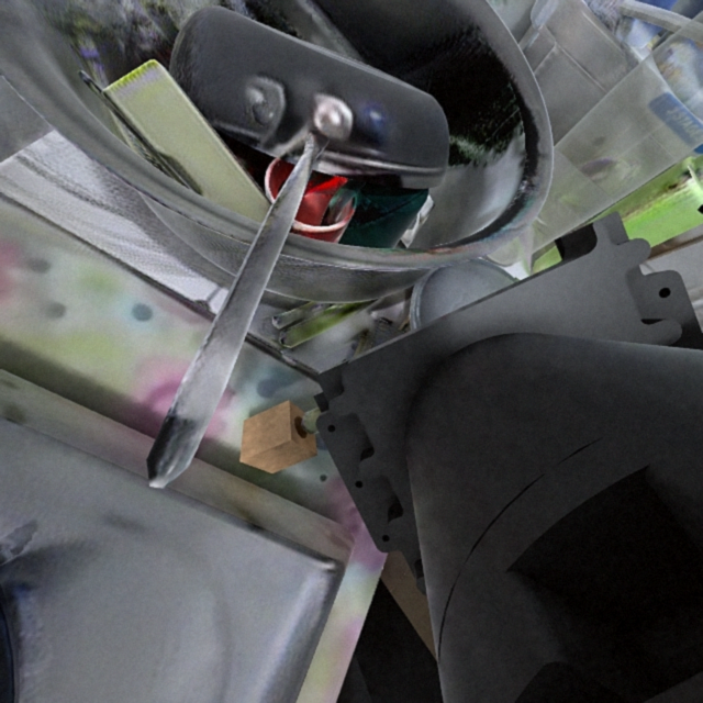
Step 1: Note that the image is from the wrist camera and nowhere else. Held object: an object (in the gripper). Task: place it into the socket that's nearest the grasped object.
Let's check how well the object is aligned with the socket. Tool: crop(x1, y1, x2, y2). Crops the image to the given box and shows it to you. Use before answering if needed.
crop(250, 370, 360, 480)
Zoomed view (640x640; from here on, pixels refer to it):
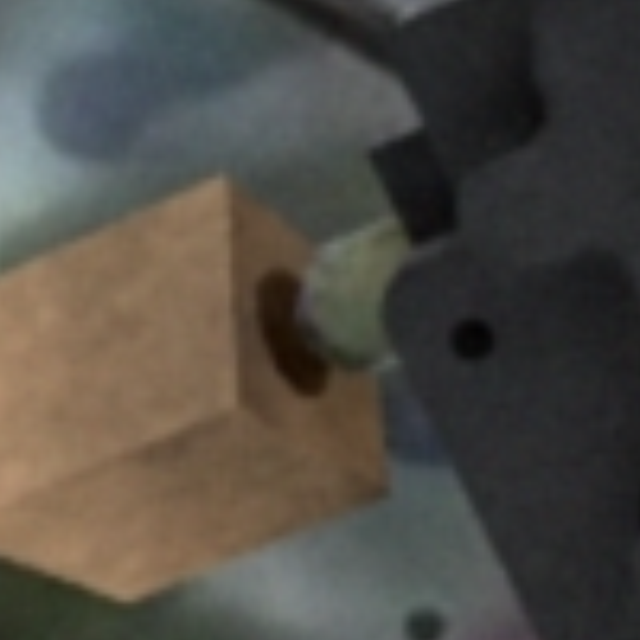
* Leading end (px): (309, 325)
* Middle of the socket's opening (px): (294, 331)
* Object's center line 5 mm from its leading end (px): (345, 310)
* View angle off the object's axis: 66°
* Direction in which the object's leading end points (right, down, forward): [-0.90, 0.42, 0.14]
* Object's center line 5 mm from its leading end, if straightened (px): (345, 310)
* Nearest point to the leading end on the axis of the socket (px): (314, 322)
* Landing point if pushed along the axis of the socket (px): (288, 334)
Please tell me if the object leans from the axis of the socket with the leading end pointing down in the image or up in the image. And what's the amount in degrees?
0°
